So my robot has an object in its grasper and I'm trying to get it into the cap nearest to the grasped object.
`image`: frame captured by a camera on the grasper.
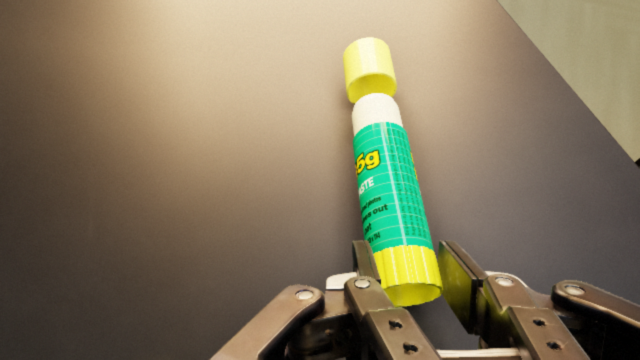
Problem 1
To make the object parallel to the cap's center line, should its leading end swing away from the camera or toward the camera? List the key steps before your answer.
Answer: Leading end at (374, 108)
50 mm back along its center line: (386, 178)
If it were straight, that would be at (385, 183)
The difference has a component of 4.4 px toward the camera
At about 0.93 px/mm, that's 4.4 / 0.93 = 4.7 mm
Its rear end leans asin(4.7 / 50) = 5° that way, so its leading end points away from the camera
Answer: toward

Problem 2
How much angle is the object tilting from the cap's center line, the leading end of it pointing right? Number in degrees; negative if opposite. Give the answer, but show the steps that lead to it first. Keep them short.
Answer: Leading end at (374, 108)
50 mm back along its center line: (386, 178)
If it were straight, that would be at (385, 183)
The difference has a component of 1.3 px right
At about 1.98 px/mm, that's 1.3 / 1.98 = 0.7 mm
Its rear end leans asin(0.7 / 50) = 1° that way, so its leading end points left
Answer: -1

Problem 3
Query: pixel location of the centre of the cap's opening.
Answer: (371, 90)

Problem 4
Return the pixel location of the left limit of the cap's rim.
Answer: (348, 95)

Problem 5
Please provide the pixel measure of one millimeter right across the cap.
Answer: 1.7

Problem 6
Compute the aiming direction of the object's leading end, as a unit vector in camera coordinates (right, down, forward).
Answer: [-0.04, -0.82, 0.57]

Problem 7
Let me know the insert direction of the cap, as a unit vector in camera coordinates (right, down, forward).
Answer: [-0.05, -0.87, 0.49]

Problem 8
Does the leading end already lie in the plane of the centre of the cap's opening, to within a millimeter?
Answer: no

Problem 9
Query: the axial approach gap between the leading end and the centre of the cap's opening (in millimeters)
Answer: 13.9

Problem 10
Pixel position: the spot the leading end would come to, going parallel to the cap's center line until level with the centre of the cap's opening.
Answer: (371, 90)

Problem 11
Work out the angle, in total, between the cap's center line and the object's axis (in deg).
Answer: 5
